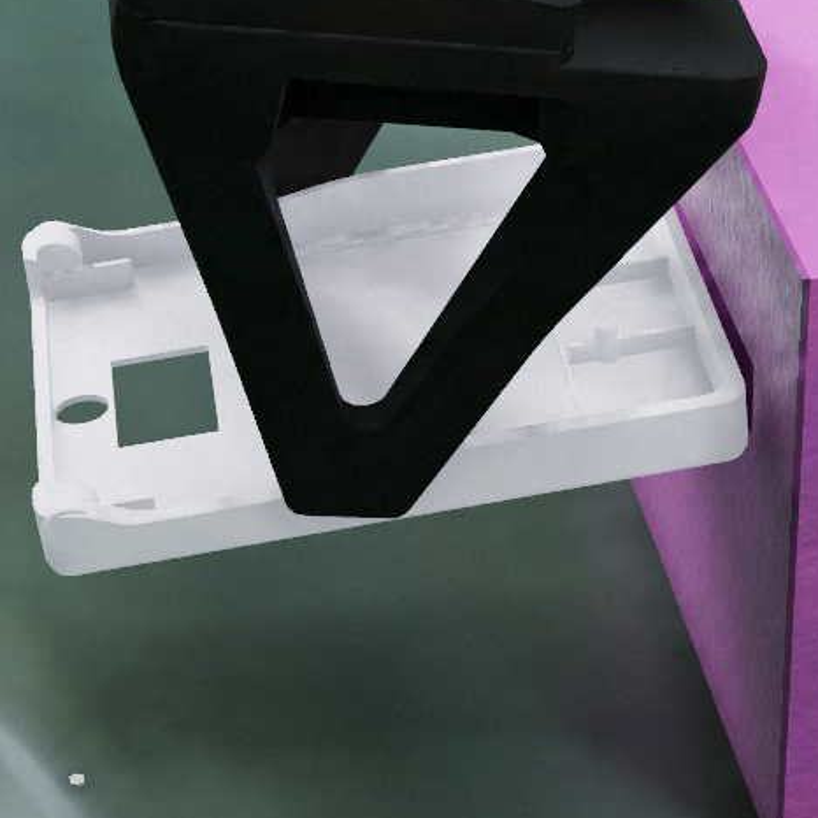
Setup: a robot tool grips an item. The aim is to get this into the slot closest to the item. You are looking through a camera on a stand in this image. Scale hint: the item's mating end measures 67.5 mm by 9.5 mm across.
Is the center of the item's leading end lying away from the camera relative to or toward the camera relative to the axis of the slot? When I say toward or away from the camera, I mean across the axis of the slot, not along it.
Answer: toward
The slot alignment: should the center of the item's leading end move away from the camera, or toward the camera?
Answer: away
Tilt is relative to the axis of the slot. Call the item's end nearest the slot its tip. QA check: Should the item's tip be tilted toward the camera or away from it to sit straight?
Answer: The tip should be tilted 3° away from the camera.
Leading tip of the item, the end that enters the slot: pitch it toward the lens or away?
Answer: Away
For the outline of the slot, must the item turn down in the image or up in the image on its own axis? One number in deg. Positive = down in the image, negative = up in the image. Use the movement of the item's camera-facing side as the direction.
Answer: 0
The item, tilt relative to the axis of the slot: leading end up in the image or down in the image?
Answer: up
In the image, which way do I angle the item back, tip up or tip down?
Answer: Tip down
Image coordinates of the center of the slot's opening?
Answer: (689, 259)
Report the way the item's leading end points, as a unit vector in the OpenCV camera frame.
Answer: [0.98, -0.17, 0.10]
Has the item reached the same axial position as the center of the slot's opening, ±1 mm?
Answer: yes
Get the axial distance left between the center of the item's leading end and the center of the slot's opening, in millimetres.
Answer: 1 mm
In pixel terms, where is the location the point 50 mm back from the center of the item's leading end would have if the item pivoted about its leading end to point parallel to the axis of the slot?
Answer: (316, 323)
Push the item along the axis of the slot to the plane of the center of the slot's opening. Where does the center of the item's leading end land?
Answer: (701, 280)
